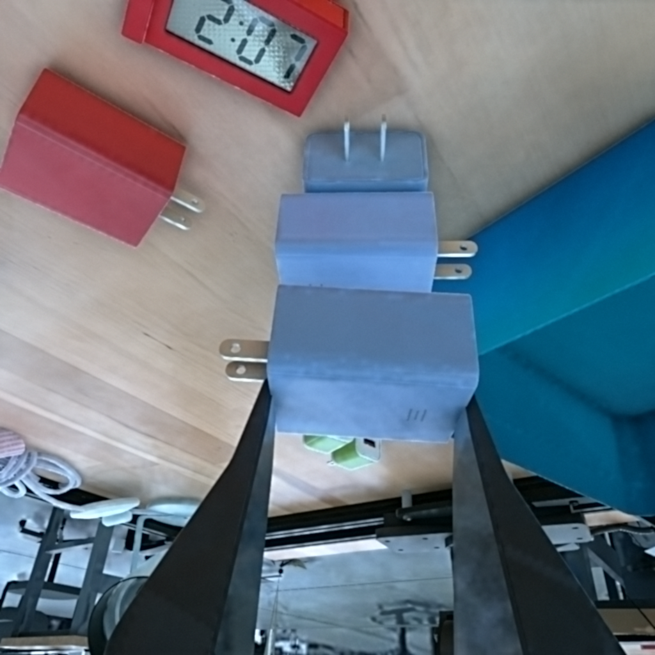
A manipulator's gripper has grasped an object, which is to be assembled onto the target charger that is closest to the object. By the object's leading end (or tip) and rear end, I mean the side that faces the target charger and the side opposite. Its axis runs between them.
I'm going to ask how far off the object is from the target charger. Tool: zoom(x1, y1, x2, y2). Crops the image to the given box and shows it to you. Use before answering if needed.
zoom(200, 60, 530, 390)
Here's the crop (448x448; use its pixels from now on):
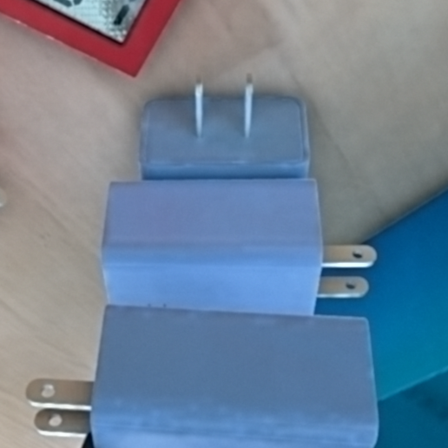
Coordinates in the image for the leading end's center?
[228, 362]
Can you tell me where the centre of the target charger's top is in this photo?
[211, 313]
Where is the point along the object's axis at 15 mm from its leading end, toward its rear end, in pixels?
[226, 420]
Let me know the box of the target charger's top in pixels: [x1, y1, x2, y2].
[99, 259, 324, 359]
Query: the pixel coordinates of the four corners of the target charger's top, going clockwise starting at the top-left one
[99, 259], [324, 259], [306, 359], [118, 358]
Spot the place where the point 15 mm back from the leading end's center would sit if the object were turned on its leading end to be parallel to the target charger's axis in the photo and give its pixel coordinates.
[228, 419]
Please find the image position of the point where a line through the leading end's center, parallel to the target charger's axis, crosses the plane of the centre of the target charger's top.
[227, 279]
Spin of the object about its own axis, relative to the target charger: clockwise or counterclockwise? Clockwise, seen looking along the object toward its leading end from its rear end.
clockwise
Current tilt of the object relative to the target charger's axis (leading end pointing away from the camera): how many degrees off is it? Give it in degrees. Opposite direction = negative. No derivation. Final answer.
-1
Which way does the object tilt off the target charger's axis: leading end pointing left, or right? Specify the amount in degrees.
right, 1°
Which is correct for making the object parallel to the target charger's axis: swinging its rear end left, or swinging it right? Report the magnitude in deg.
right, 1°
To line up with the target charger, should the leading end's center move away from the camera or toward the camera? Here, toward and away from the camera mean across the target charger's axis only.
away
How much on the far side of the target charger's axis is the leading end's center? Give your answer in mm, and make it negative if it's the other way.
-13.8
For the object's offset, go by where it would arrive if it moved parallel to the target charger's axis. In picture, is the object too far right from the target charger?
Yes
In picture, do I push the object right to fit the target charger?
No
